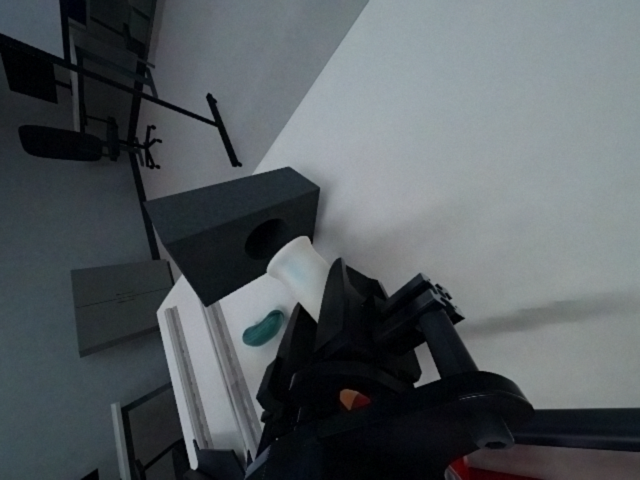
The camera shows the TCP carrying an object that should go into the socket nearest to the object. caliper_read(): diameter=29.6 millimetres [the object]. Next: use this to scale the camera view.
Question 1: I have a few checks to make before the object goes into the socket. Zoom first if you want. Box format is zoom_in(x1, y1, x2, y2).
zoom_in(190, 170, 340, 320)
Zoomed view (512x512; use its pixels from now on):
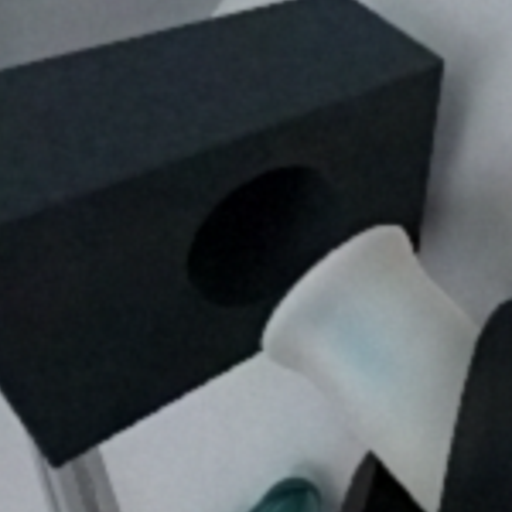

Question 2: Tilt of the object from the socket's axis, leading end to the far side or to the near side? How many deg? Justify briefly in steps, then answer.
If it were straight, the object would be seen about 59° from end-on
It's seen about 72° from end-on
Its tail end leans 72 - 59 = 13° to the far side, so its leading end points to the near side
=> 13 deg to the near side

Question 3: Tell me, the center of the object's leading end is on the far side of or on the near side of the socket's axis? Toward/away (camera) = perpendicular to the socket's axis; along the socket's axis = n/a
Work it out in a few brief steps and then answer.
Leading end at (334, 289), socket at (270, 239)
Gap along the axis ≈ 23.5 mm
Pushed straight in, it lands at (257, 208)
Its miss has a component of 31.2 px to the near side
Scale that way ≈ 3.49 px/mm
Offset = 31.2 / 3.49 = 8.9 mm
=> near side
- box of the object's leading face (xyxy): [258, 222, 401, 354]
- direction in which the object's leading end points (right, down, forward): [-0.69, -0.68, 0.25]
